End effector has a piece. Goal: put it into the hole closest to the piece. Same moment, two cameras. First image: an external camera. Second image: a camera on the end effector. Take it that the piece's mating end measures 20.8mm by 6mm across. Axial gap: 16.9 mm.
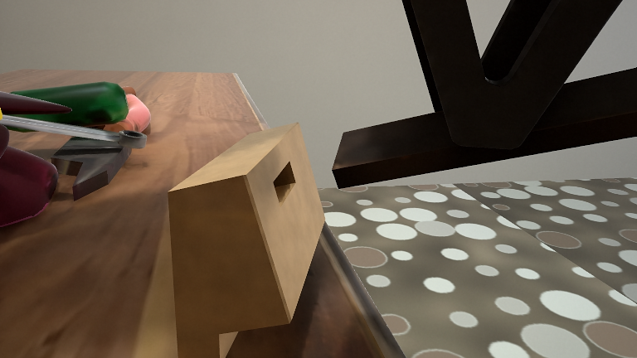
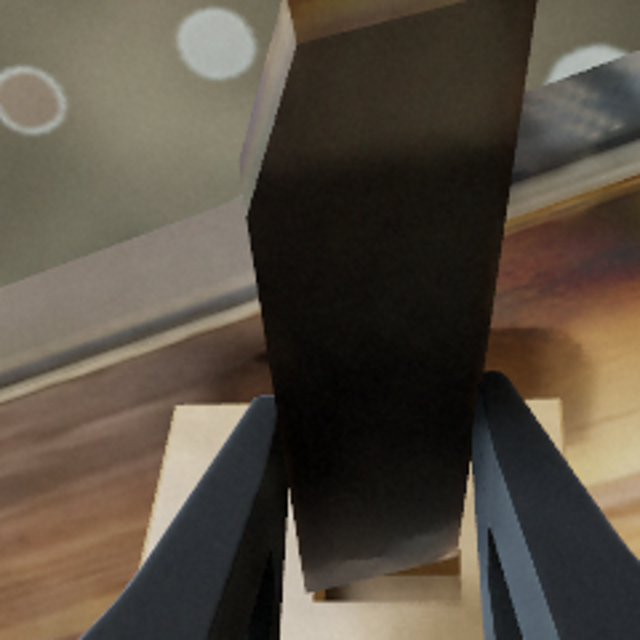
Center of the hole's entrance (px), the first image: (285, 182)
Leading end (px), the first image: (340, 159)
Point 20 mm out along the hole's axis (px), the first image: (353, 167)
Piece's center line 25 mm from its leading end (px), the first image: (431, 141)
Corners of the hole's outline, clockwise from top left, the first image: (289, 160), (295, 182), (280, 207), (272, 182)
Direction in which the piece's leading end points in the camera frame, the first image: [-0.94, 0.18, 0.30]
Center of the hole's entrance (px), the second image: (387, 574)
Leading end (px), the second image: (377, 552)
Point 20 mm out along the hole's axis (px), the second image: (374, 517)
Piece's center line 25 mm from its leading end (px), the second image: (378, 467)
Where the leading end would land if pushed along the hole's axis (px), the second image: (388, 598)
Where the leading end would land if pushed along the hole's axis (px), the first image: (282, 172)

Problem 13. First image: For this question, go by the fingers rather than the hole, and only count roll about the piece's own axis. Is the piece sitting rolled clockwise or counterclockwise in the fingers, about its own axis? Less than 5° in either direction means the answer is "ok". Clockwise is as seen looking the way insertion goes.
Counterclockwise

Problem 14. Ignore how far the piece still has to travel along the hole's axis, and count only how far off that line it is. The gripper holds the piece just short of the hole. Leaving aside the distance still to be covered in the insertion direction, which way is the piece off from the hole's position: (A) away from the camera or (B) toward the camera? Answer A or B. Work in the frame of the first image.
B

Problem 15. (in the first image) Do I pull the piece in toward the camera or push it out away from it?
Push it out away from the camera, 1.1 mm.

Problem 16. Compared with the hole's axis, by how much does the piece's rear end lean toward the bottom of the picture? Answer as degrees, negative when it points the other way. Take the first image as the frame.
1

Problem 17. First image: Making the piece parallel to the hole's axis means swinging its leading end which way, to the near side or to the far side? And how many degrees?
5° to the near side

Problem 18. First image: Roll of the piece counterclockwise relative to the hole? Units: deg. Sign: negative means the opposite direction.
15

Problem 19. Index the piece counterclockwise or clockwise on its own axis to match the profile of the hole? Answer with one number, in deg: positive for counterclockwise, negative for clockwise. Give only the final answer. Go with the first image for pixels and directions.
-15

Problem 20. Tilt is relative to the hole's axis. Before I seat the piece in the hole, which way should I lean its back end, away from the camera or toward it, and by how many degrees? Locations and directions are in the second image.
Away from the camera, by 2 degrees.
